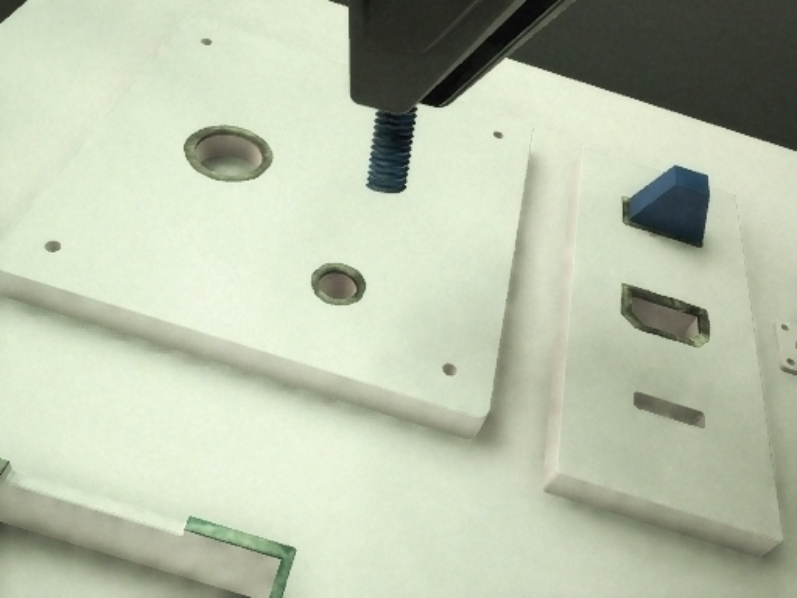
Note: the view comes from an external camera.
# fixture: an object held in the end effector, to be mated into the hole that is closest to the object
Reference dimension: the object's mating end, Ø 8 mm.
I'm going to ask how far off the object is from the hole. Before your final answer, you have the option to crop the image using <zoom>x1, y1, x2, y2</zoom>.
<zoom>140, 80, 480, 420</zoom>
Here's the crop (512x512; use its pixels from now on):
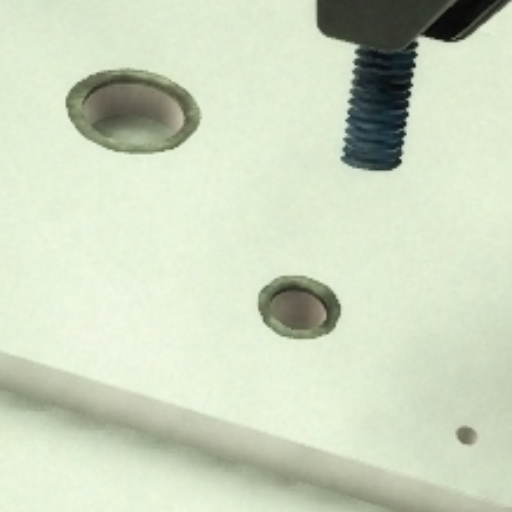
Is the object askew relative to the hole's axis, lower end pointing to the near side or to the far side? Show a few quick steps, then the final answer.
If it were straight, the object would be seen about 50° from end-on
It's seen about 73° from end-on
Its back end leans 73 - 50 = 23° to the far side, so its lower end points to the near side
Answer: near side
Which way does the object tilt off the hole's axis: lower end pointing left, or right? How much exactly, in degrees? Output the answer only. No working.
7° right
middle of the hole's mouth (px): (298, 307)
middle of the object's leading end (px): (370, 162)
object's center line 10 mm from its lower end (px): (381, 88)
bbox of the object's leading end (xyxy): [340, 153, 401, 172]
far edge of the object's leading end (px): (374, 154)
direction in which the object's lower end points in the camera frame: [-0.14, 0.90, 0.41]
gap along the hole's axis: 32.3 mm
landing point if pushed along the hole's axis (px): (327, 318)
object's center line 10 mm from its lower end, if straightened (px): (387, 103)
